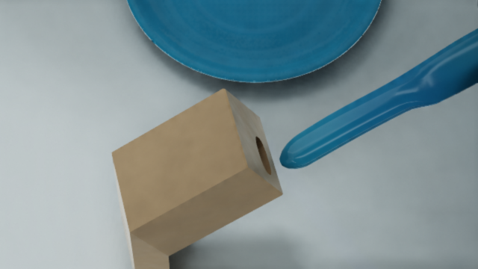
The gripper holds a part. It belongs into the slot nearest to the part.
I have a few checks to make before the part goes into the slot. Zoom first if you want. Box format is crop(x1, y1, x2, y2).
crop(240, 79, 430, 269)
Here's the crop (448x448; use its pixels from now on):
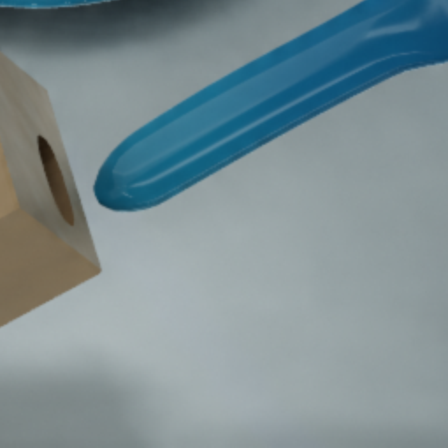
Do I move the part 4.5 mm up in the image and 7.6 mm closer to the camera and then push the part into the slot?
No. Swing the part's tail end 3 degrees farther from the camera, pivoting on its leading end. Then make that move, and push it straight in.
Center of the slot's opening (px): [55, 180]
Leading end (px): [98, 195]
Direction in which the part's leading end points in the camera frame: [-0.81, 0.47, 0.35]
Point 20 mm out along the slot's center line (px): [184, 109]
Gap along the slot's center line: 1.8 mm
